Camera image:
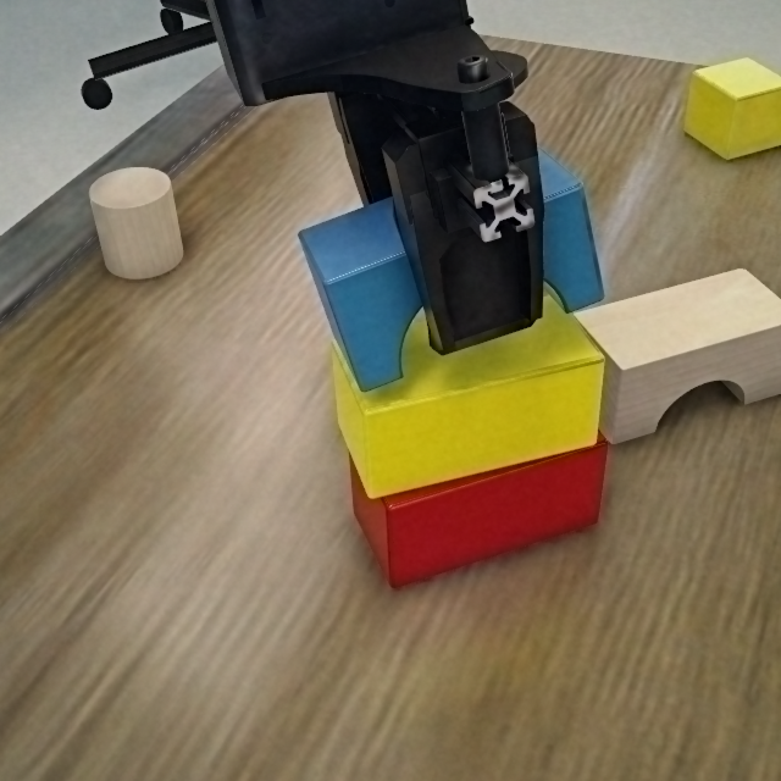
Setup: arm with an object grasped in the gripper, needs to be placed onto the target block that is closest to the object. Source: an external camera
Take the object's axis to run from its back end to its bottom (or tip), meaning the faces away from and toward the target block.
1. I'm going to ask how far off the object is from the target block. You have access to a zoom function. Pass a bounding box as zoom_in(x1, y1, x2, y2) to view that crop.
zoom_in(270, 150, 720, 600)
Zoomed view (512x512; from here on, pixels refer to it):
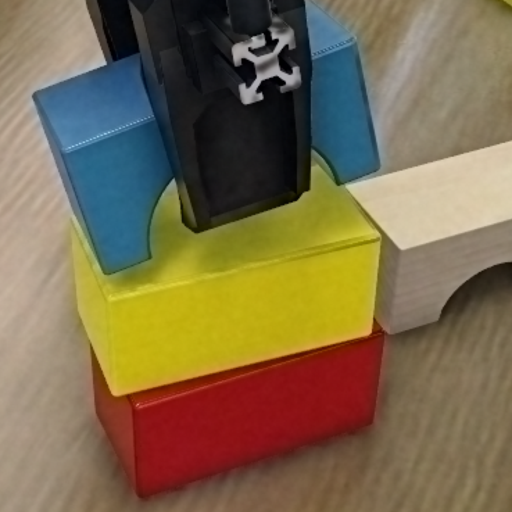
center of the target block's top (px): (223, 224)
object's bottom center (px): (223, 190)
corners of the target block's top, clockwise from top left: (67, 213), (327, 158), (384, 235), (105, 298)
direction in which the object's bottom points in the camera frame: [0.27, 0.80, 0.54]
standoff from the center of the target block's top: 8.9 mm
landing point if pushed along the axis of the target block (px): (222, 224)
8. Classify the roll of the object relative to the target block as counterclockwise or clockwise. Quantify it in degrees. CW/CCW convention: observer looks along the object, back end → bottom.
clockwise, 1°
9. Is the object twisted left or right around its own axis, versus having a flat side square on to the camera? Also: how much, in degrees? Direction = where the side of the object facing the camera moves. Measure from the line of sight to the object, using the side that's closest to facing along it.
right, 11°
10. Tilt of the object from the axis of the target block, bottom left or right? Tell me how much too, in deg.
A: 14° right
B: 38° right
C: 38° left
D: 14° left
A
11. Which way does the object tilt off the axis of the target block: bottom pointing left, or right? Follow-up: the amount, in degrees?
right, 14°
